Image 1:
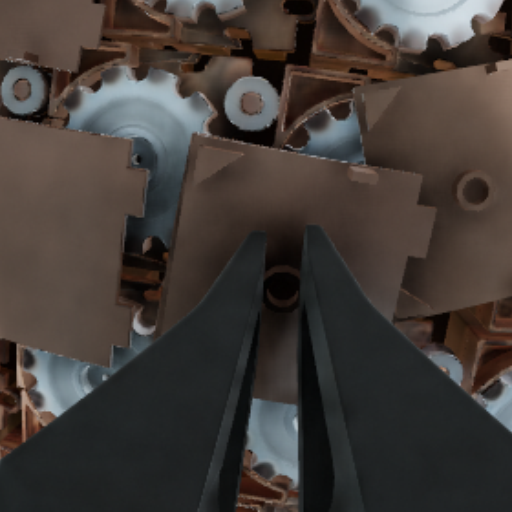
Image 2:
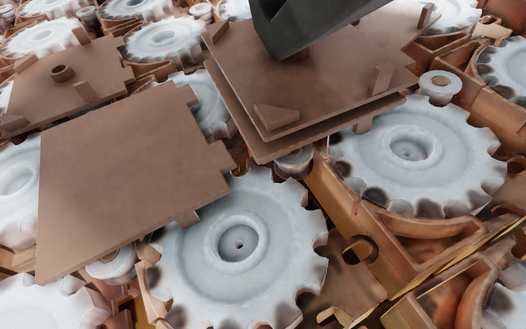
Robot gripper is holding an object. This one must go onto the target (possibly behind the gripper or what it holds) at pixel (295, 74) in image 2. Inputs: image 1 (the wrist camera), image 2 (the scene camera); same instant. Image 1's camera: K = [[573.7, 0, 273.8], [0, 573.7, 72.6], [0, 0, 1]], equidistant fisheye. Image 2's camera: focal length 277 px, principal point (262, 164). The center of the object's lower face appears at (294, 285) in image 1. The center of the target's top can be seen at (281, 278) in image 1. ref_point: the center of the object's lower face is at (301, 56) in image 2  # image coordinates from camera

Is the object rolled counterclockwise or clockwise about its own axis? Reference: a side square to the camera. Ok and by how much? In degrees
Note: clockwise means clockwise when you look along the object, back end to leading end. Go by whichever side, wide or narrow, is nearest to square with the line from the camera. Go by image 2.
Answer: 30 degrees counterclockwise
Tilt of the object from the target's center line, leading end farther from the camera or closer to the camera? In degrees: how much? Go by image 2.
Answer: 2 degrees farther
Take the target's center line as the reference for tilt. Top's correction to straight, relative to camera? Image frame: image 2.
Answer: 2° away from the camera.
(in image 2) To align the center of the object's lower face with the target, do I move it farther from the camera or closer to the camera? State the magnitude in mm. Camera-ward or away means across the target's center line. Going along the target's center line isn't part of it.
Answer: 1.7 mm closer
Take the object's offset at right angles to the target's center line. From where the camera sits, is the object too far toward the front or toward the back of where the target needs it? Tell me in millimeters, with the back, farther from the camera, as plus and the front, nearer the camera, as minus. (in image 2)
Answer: +1.7 mm
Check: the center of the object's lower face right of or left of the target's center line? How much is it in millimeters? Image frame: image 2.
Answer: 2.3 mm right
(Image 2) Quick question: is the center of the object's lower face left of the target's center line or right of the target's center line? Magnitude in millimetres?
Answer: 2.3 mm right
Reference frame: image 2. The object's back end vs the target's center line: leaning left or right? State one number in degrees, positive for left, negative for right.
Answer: -4
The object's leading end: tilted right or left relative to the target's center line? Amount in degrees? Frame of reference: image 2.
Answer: 4 degrees left
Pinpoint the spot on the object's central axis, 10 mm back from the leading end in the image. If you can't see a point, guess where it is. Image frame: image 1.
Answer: (295, 301)
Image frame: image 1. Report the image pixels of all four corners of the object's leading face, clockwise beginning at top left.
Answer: (195, 133), (440, 177), (382, 411), (156, 374)
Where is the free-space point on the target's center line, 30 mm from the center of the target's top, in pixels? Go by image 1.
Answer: (275, 321)
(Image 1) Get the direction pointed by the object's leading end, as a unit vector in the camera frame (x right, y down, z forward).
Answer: [0.02, 0.04, 1.00]
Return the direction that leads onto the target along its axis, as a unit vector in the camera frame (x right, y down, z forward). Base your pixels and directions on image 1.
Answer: [0.05, 0.10, 0.99]
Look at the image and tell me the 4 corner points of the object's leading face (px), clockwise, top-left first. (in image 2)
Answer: (201, 38), (325, 1), (429, 79), (265, 144)
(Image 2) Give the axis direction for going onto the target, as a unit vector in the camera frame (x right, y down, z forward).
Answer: [0.14, 0.61, 0.78]
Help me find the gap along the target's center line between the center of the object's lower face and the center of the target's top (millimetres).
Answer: 5.5
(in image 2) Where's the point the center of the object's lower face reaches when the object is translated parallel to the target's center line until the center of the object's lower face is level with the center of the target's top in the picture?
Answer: (302, 70)
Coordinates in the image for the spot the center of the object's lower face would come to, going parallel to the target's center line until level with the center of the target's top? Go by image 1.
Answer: (294, 279)
